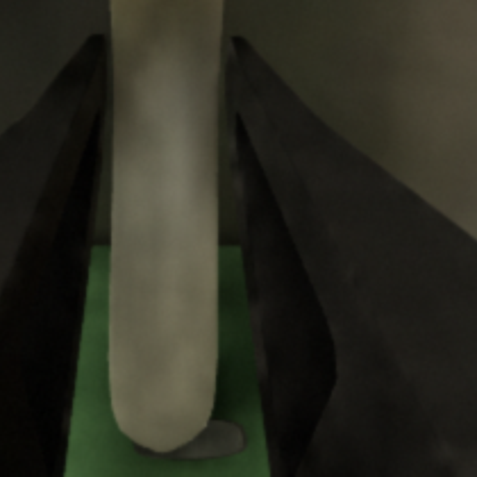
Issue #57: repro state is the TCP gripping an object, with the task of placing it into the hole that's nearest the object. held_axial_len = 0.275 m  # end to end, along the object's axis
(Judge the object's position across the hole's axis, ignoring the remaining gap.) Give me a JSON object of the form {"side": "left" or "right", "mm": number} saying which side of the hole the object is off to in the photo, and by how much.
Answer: {"side": "left", "mm": 7.0}

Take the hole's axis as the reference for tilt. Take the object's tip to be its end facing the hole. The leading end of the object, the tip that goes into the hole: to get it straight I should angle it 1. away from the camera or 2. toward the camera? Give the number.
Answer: 2

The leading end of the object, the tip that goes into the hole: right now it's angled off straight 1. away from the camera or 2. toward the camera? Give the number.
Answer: 1
